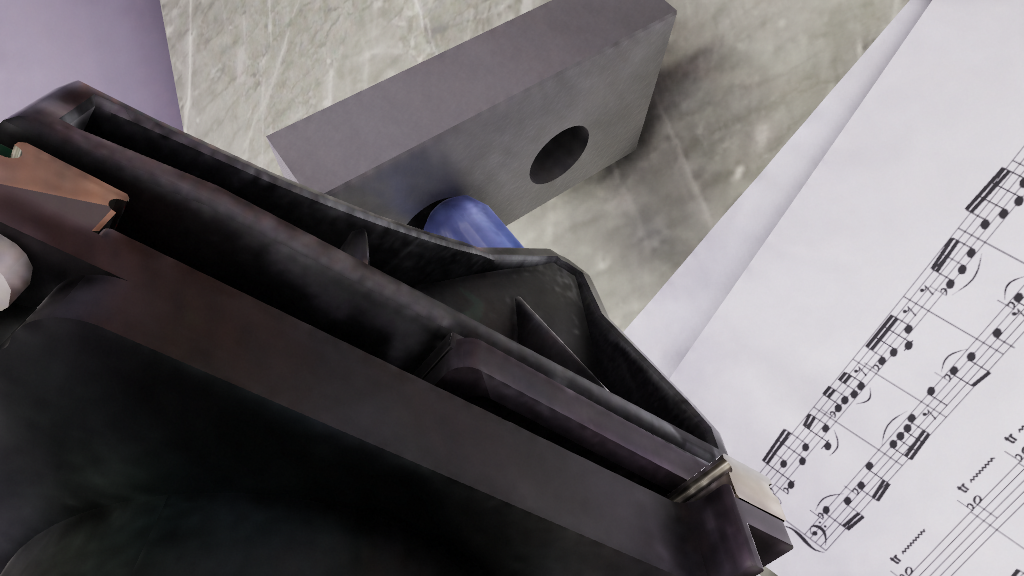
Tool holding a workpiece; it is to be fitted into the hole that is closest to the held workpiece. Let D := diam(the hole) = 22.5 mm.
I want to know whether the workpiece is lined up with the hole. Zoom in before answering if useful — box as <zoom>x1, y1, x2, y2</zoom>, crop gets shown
<zoom>380, 120, 560, 300</zoom>
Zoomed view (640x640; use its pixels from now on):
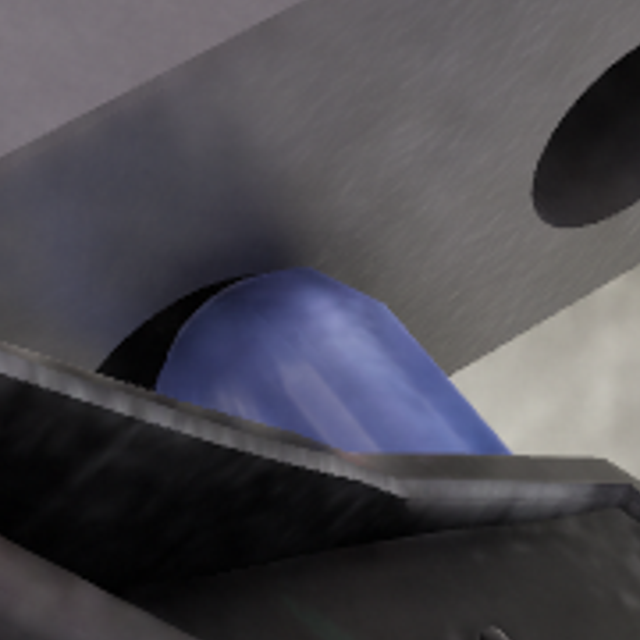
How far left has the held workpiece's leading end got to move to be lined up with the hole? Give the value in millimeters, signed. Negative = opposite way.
4.9
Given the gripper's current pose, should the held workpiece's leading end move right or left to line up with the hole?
Left
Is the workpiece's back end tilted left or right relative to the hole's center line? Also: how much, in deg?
Right, 1.0°
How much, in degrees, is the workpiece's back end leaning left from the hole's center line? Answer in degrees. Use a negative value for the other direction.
-1.0
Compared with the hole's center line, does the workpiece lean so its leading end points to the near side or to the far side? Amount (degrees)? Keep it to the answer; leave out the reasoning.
Near side, 5.1°
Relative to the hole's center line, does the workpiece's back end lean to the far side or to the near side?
Far side
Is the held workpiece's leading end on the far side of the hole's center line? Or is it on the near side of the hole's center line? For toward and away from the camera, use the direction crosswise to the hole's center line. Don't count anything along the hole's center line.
Near side
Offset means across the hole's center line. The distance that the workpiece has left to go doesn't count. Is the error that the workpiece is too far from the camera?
No
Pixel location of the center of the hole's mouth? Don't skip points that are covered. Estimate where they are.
(190, 381)
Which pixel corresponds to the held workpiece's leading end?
(225, 324)
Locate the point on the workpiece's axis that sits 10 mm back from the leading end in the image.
(302, 417)
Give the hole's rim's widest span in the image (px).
285 px
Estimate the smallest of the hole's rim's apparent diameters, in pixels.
142 px
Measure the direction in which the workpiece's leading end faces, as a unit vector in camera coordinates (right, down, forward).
[-0.62, -0.74, 0.28]
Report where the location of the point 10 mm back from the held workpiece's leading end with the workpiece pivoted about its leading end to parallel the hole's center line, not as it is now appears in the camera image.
(297, 414)
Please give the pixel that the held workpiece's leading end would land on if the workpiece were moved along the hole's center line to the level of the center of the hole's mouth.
(220, 319)
